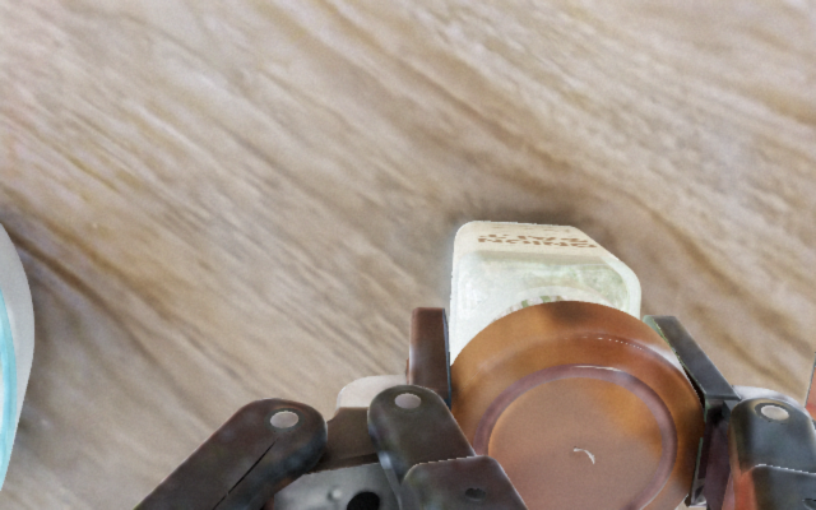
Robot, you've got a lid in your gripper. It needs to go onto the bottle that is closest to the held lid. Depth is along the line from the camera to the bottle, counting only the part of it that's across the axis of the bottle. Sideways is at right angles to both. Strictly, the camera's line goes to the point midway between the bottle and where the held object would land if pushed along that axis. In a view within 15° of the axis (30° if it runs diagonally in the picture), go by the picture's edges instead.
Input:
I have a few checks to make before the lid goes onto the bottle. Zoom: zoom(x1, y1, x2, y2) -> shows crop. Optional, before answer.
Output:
zoom(320, 110, 720, 510)
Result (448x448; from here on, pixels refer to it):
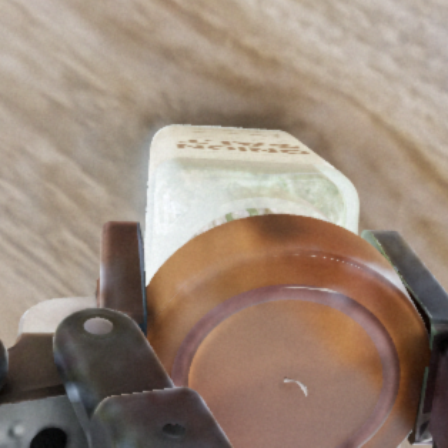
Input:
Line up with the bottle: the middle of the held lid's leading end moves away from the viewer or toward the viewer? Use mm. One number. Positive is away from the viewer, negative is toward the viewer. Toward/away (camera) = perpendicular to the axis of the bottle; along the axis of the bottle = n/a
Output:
-0.6
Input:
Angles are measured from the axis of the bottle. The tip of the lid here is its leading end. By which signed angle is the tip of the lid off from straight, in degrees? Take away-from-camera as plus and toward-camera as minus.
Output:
-15°
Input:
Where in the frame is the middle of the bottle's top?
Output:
[260, 301]
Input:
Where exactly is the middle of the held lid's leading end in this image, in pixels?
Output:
[271, 337]
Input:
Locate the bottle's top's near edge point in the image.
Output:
[222, 202]
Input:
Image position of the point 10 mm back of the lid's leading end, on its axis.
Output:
[282, 374]
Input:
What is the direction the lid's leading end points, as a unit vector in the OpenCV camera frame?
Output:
[0.01, -0.39, 0.92]
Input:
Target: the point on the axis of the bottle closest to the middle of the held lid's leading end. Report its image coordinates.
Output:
[272, 333]
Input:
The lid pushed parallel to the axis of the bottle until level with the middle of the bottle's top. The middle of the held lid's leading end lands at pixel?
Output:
[259, 304]
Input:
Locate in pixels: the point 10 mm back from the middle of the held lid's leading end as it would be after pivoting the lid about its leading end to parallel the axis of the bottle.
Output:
[279, 359]
